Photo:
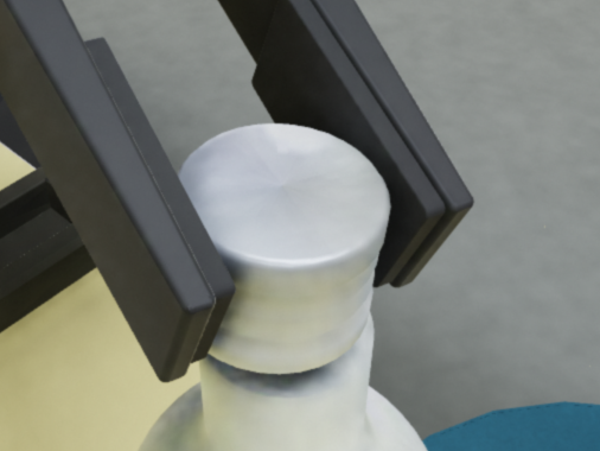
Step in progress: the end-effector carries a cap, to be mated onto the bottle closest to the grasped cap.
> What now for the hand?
Swing the cap's top 4 deg left, pivoting on its bottom. Move the cap 2.1 mm right. Then push it straight on.

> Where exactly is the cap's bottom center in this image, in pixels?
(270, 299)

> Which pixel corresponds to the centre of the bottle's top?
(284, 326)

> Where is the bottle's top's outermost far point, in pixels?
(284, 261)

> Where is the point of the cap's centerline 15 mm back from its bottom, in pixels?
(277, 226)

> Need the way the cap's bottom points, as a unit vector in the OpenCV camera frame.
[-0.03, 0.74, 0.67]

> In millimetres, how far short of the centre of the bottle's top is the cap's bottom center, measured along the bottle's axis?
6.6 mm

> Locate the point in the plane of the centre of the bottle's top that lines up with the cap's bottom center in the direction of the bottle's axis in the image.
(270, 328)

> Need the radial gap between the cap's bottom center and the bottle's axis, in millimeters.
2.2
